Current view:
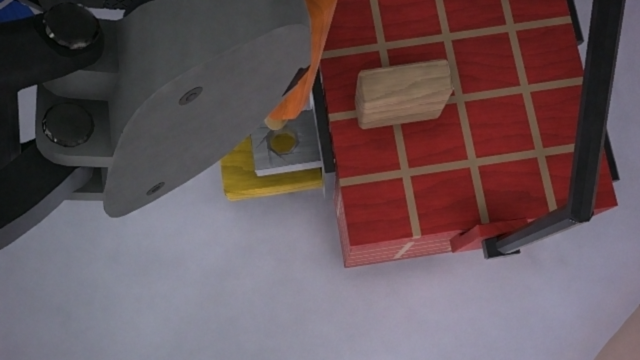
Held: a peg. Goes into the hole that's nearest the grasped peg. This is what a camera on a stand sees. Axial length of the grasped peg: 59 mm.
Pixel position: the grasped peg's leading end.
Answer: (274, 125)
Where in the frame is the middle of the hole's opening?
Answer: (282, 139)
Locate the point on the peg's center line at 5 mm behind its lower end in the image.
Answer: (275, 116)
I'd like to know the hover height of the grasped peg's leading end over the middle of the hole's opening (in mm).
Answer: 11
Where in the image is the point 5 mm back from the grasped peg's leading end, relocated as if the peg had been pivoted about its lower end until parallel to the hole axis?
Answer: (272, 119)
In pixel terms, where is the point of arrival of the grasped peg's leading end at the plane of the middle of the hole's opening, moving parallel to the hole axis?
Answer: (277, 136)
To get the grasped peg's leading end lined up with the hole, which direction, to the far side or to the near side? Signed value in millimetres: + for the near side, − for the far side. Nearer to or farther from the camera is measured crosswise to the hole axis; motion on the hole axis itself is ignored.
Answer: 1
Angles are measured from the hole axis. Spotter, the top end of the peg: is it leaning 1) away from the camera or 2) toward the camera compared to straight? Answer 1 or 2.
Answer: 1
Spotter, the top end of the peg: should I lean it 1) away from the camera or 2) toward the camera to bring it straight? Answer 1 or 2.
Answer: 2
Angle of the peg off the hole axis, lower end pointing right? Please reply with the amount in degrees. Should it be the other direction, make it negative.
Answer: -11
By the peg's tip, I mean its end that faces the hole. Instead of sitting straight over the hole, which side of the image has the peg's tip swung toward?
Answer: Left
